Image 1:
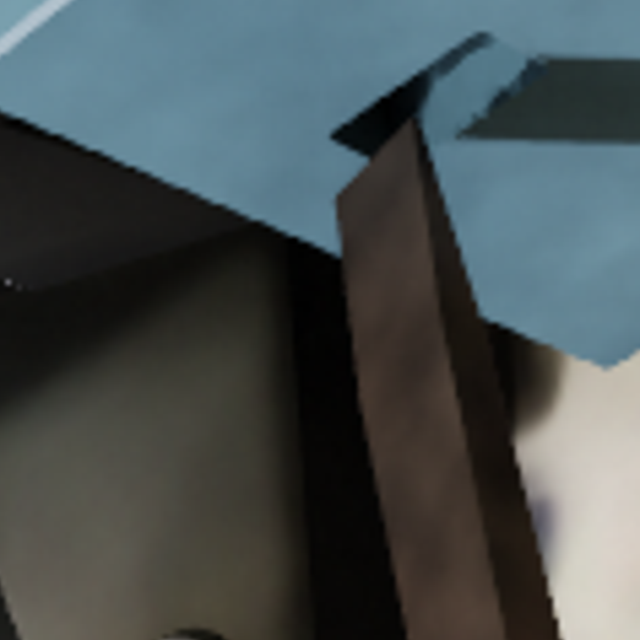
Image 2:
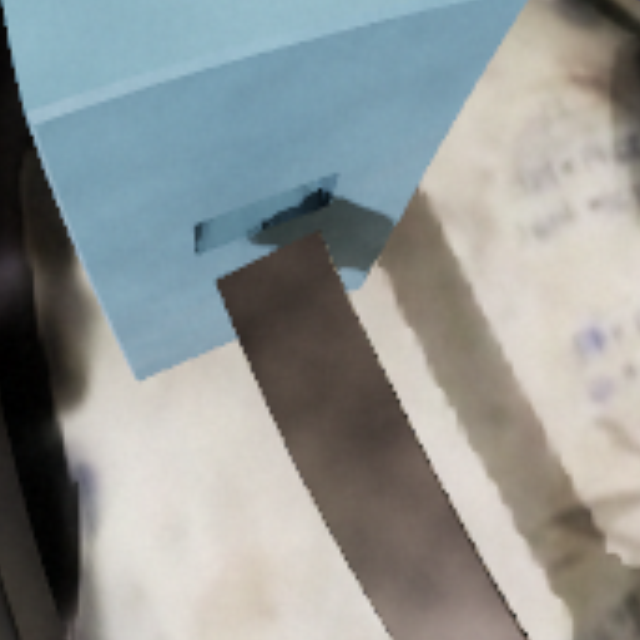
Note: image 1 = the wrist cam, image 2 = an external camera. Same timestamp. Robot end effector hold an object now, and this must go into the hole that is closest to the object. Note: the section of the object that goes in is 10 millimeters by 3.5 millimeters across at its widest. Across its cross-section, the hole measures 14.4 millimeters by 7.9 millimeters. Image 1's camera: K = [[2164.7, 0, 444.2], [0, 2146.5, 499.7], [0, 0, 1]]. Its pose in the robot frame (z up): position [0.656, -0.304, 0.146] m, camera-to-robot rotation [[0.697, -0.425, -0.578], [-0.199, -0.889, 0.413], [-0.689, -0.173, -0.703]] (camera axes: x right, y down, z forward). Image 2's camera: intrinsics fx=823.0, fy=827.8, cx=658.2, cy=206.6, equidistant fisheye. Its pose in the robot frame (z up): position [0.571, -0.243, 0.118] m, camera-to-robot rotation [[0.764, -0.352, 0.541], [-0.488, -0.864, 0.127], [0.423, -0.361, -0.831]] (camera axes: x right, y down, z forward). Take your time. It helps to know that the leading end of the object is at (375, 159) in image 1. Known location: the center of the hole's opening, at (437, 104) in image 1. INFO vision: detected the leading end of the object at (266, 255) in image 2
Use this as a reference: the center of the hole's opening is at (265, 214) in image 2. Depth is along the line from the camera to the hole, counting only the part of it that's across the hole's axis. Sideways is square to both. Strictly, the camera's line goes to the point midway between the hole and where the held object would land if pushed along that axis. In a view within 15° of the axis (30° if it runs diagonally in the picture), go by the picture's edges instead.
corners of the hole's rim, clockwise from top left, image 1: (324, 136), (481, 29), (552, 71), (398, 172)
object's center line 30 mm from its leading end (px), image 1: (465, 560)
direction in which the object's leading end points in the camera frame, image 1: [-0.20, -0.89, 0.40]
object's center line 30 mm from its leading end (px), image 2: (431, 587)
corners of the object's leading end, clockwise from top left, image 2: (213, 279), (318, 229), (320, 232), (216, 281)
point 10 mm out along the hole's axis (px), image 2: (308, 312)
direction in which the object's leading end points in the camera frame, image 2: [-0.48, -0.87, 0.13]
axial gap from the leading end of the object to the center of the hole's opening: 5.3 mm
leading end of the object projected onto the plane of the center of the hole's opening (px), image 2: (243, 199)
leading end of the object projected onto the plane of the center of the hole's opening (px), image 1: (360, 95)
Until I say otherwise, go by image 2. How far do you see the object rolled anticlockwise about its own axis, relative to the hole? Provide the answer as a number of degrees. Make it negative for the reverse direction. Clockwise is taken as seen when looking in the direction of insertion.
16.0
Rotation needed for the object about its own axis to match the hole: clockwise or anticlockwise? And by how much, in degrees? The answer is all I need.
clockwise, 16.0°
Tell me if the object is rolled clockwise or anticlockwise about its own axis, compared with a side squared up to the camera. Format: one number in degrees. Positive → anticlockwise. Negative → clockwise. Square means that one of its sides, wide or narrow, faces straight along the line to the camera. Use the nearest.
5.1
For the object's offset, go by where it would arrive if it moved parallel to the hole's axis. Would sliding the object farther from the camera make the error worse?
No
